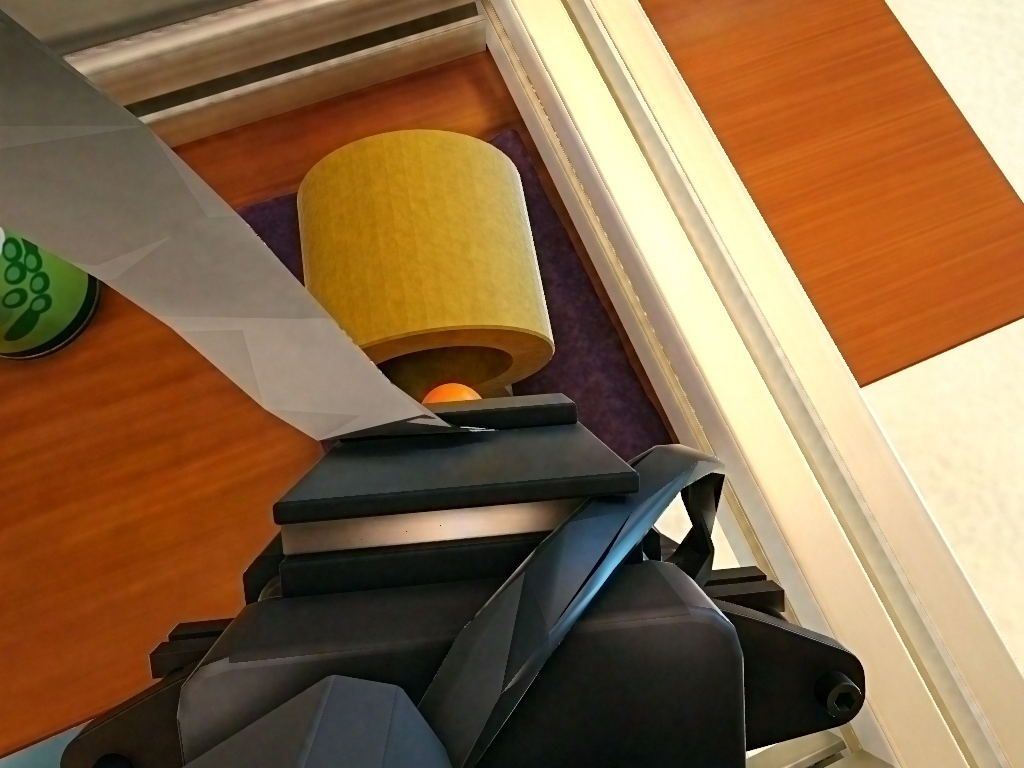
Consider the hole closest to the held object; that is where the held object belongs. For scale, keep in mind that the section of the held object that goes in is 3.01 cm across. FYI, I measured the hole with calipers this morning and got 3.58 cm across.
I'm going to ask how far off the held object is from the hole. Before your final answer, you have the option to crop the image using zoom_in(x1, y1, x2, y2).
zoom_in(300, 170, 630, 500)
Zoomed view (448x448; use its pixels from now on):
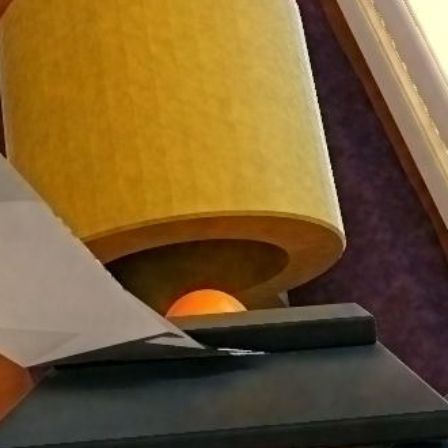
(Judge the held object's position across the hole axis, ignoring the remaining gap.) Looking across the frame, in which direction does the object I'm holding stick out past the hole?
To the right.
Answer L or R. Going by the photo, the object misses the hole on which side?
R
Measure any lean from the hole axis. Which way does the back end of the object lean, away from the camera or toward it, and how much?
Away from the camera, 18 degrees.
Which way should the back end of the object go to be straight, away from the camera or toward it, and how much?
Toward the camera, 18 degrees.
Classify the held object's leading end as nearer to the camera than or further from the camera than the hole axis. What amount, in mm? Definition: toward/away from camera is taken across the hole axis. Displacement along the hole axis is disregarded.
nearer, 13.8 mm
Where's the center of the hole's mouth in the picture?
(188, 275)
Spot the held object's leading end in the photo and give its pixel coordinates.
(201, 289)
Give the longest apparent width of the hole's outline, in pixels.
210 px
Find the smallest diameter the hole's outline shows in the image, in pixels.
61 px
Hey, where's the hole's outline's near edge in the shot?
(182, 242)
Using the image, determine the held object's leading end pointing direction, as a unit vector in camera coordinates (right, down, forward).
[-0.13, -0.99, -0.05]
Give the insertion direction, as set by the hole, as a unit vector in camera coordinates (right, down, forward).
[-0.17, -0.95, 0.26]
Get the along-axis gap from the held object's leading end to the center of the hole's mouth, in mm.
6.8 mm
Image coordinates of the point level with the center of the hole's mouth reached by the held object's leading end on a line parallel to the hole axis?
(195, 249)
